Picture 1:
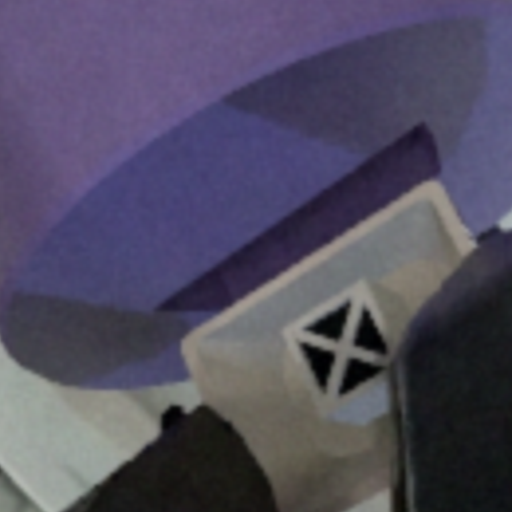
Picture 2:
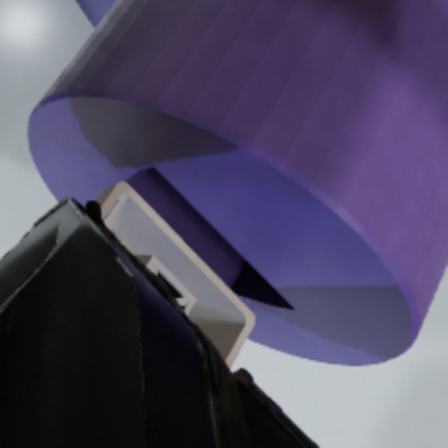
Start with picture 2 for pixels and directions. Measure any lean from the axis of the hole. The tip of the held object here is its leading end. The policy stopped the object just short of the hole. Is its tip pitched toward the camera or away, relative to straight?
Its tip is pitched away from the camera.

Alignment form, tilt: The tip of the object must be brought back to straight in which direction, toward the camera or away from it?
The tip must be brought back 3° toward the camera.

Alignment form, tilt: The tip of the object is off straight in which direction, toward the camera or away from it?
The tip is off straight by 3° away from the camera.

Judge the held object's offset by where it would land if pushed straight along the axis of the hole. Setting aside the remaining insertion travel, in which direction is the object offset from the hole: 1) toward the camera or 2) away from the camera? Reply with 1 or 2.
2

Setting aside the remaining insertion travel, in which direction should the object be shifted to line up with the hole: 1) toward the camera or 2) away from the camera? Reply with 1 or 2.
1

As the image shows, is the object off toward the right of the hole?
No

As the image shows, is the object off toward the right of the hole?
No
